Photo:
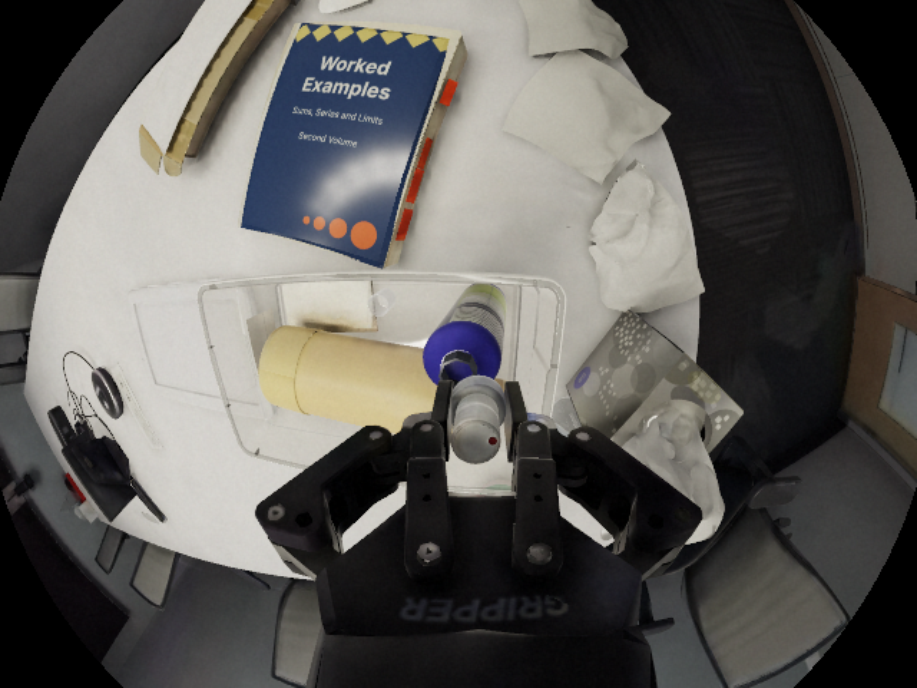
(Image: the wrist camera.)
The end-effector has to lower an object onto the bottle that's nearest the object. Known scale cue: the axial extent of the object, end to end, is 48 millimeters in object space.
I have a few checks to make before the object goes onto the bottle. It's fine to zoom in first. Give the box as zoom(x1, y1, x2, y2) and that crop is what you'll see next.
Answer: zoom(370, 300, 590, 520)
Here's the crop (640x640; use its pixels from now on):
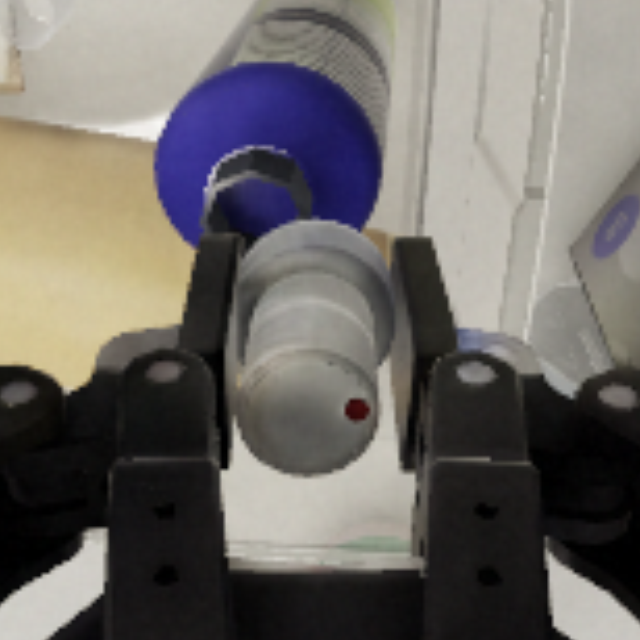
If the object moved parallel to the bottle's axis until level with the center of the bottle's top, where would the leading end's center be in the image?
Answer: (319, 220)
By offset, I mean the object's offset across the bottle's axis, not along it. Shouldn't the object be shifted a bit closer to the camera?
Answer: No
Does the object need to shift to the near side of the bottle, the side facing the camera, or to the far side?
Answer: far
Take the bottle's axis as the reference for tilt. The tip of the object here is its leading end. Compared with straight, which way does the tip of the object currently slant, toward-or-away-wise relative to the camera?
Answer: Away from the camera
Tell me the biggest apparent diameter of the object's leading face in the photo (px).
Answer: 159 px
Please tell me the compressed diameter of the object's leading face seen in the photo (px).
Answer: 149 px
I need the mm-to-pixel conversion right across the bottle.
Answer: 4.9
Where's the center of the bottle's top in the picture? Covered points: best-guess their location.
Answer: (254, 221)
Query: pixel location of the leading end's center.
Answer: (313, 295)
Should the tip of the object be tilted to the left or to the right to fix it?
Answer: The tip should be tilted to the right.
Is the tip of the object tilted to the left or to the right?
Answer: The tip is tilted to the left.
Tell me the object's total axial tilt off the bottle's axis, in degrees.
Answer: 13°
